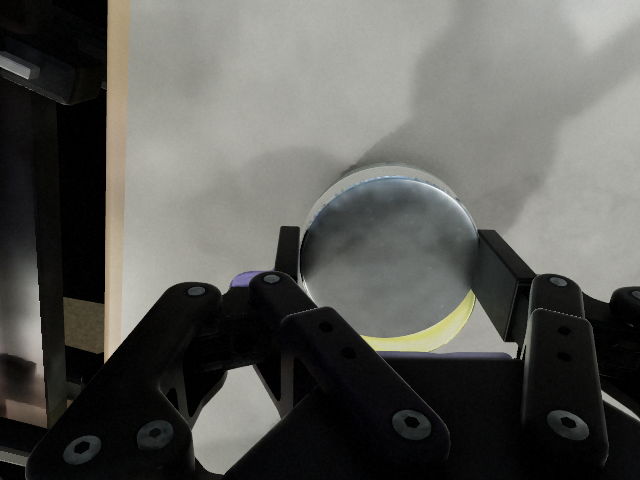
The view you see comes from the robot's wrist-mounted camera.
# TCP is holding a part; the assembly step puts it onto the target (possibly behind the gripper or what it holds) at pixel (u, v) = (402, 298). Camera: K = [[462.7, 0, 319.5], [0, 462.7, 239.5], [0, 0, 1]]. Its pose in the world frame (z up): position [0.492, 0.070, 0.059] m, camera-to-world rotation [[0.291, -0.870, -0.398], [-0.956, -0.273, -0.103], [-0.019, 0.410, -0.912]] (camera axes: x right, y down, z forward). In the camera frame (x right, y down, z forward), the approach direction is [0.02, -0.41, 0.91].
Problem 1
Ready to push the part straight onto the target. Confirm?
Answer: Not yet. Move the part 1.3 mm to the right and 23.4 mm away from the viewer. Then slide it straight on.

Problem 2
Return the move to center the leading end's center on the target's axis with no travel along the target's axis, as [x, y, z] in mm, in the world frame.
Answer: [-18.8, -14.1, 0.0]

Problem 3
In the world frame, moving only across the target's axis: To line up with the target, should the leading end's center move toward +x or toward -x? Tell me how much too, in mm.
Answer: 18.8 mm -x

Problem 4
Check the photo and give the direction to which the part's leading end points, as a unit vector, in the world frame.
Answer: [-0.01, 0.02, -1.00]

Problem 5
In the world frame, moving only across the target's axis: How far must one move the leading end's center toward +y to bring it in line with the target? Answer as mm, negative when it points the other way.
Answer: -14.1
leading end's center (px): (385, 248)
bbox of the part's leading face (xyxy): [300, 165, 470, 320]

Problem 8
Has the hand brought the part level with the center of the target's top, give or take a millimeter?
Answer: yes
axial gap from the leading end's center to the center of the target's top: 0.7 mm
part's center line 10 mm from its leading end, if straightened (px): (388, 261)
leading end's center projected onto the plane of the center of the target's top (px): (385, 248)
